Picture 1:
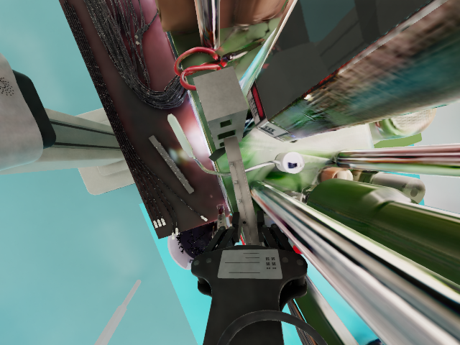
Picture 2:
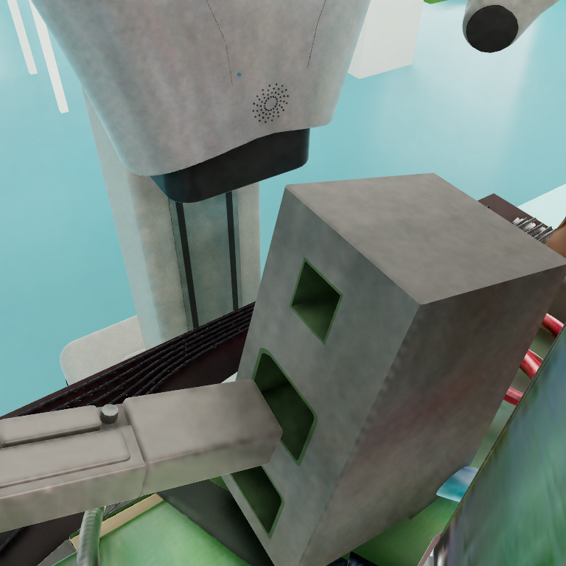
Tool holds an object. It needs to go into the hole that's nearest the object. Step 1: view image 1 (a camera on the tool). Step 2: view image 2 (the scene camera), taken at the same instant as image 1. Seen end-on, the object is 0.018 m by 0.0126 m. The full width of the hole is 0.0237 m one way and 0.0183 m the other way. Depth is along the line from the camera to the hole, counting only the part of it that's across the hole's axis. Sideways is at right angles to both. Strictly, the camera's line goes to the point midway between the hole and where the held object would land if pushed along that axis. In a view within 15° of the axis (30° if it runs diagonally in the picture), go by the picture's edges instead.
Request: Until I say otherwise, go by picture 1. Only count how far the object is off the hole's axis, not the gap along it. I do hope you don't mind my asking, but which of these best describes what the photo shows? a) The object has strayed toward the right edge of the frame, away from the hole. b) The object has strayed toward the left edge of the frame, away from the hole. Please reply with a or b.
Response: a
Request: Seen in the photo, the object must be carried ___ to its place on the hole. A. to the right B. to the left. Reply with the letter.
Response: B
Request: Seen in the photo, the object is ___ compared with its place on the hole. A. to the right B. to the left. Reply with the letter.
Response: A
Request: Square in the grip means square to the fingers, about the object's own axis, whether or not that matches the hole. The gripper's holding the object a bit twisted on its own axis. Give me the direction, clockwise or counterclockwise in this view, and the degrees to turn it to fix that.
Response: Counterclockwise, 11°
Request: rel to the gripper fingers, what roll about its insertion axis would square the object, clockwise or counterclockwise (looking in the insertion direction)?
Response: counterclockwise
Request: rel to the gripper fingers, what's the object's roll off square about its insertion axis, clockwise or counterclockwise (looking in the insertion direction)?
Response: clockwise
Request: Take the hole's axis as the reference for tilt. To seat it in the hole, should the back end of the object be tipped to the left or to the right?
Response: right
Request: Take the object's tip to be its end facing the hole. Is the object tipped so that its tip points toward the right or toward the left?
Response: Its tip points toward the right.
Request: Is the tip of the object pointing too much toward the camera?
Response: No
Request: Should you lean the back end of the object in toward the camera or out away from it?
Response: away
